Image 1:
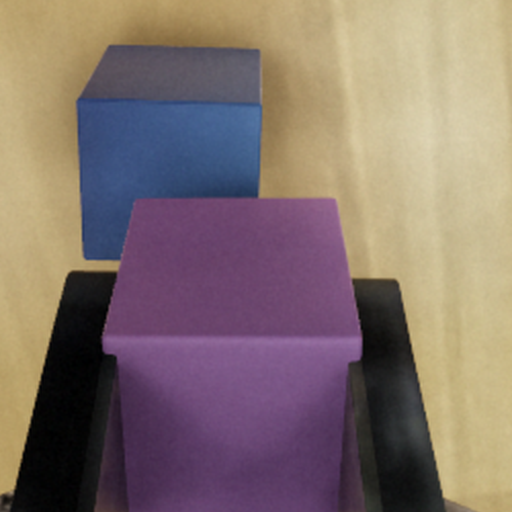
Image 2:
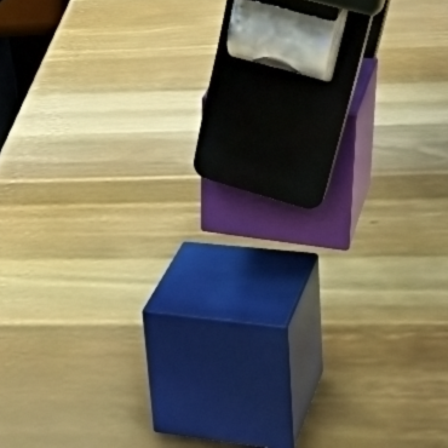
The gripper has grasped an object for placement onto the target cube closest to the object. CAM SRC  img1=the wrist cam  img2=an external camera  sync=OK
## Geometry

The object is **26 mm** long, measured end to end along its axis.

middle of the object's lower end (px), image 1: (236, 278)
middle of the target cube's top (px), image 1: (168, 186)
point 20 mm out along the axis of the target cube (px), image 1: (151, 265)
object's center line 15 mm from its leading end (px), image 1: (235, 361)
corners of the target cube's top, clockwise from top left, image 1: (74, 97), (263, 103), (257, 268), (80, 262)
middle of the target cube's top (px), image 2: (231, 280)
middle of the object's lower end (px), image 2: (287, 208)
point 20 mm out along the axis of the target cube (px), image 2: (224, 178)
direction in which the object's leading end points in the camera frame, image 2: [0.04, 0.91, 0.40]
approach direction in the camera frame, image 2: [0.11, 0.92, 0.38]
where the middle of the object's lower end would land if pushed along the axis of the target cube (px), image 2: (289, 257)
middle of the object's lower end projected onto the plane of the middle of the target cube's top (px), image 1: (238, 238)
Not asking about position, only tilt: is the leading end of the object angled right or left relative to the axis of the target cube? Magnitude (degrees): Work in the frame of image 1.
1° left
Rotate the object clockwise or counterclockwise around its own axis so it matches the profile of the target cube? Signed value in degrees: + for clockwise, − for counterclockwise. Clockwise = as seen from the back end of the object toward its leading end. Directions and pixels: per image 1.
2
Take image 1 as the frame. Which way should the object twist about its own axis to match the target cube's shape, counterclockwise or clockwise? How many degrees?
2° clockwise
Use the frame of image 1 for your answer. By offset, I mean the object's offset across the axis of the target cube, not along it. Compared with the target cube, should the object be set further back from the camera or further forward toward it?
Further forward
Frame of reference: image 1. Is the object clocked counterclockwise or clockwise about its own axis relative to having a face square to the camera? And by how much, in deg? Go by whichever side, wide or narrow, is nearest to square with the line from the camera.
2° counterclockwise
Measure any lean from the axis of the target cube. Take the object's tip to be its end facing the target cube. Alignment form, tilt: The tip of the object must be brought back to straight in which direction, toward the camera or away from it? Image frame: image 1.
The tip must be brought back 4° away from the camera.
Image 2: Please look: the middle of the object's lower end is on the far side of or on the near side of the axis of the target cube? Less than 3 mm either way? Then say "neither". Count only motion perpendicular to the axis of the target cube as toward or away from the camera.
far side
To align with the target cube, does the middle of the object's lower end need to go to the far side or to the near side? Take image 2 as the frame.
near side
